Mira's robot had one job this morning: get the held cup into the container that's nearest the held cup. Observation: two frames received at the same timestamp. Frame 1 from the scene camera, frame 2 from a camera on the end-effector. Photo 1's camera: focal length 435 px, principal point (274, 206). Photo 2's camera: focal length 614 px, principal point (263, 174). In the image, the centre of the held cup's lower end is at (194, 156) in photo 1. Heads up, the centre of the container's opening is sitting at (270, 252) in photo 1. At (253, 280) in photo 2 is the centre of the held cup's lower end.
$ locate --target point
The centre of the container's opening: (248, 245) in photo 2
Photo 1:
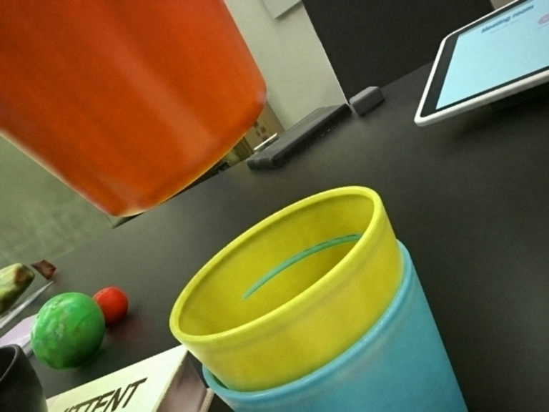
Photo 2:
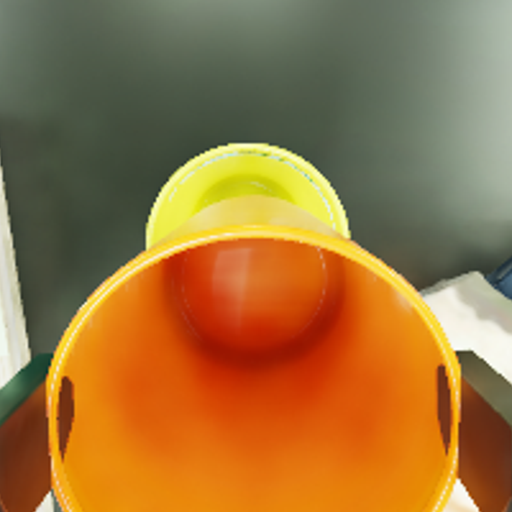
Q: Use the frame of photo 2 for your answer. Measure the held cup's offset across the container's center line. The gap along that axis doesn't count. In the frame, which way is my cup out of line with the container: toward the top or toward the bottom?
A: bottom
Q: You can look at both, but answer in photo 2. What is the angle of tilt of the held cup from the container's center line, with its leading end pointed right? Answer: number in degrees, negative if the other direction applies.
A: 0.8
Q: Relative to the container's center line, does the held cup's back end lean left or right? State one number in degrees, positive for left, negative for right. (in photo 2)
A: 0.8
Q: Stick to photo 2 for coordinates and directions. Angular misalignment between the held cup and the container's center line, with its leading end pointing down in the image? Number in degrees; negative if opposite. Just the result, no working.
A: -10.2
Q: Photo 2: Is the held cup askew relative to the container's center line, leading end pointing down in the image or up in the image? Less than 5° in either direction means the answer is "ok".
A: Up
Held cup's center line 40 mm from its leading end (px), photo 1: (92, 34)
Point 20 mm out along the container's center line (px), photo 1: (237, 201)
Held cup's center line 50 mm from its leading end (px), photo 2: (254, 351)
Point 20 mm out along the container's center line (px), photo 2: (248, 250)
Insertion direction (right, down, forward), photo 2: [-0.04, 0.01, 1.00]
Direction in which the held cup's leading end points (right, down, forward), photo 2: [-0.02, -0.16, 0.99]
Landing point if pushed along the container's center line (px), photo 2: (251, 264)
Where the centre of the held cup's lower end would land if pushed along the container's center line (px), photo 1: (266, 263)
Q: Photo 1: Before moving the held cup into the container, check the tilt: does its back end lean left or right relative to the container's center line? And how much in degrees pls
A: Left, 6.3°
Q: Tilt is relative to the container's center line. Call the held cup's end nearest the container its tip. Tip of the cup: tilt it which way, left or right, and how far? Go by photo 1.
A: 6.3° to the left
